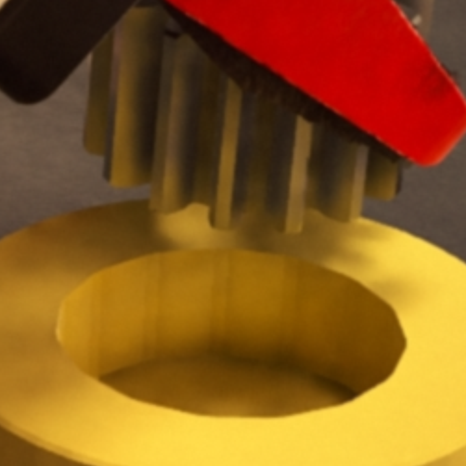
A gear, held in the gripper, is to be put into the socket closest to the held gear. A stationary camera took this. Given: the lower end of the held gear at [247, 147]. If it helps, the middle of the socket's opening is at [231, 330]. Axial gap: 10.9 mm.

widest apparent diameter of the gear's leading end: 330 px
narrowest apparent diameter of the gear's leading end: 168 px
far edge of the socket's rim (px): [236, 248]
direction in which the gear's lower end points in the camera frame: [-0.07, 0.85, 0.52]
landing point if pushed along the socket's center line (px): [242, 222]
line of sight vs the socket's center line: 61 deg
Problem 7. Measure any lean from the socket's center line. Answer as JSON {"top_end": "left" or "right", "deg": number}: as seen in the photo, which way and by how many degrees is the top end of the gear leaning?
{"top_end": "right", "deg": 2}
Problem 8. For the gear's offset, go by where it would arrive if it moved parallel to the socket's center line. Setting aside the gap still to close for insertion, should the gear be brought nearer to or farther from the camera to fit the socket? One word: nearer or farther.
nearer
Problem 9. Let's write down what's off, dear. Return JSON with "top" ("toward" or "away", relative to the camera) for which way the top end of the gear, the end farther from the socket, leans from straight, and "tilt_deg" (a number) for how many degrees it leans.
{"top": "toward", "tilt_deg": 4}
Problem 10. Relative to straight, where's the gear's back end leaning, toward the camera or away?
It's leaning toward the camera.
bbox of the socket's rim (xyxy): [57, 248, 406, 417]
